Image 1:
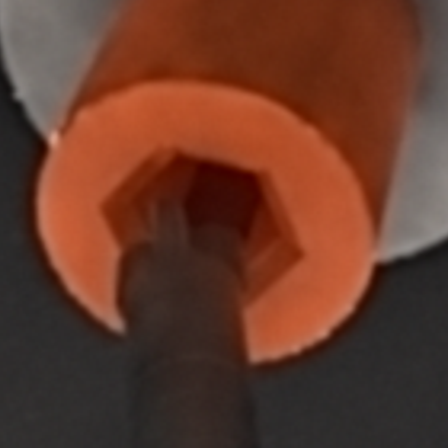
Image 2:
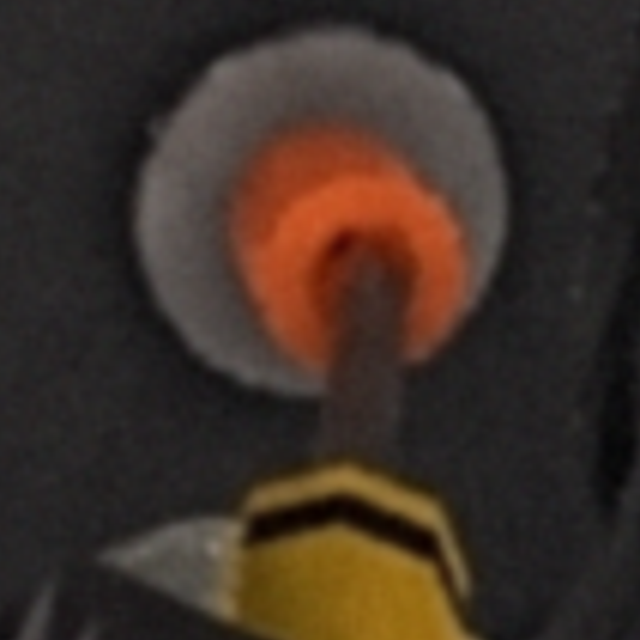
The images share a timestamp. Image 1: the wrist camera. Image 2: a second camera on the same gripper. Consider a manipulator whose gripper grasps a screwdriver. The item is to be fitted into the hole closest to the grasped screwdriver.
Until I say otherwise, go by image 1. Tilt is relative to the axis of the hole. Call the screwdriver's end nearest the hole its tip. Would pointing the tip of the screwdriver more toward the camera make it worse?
No

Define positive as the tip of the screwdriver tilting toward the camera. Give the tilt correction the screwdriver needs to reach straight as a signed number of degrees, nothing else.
13.9

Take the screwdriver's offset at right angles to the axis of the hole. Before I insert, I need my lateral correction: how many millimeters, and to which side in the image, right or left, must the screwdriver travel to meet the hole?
1 mm, right

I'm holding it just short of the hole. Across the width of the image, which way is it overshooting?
To the left.

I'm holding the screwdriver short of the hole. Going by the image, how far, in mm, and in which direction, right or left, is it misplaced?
1 mm, left

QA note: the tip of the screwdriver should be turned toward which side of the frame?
Right

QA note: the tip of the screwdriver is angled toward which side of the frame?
Left

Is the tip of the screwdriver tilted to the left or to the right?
The tip is tilted to the left.
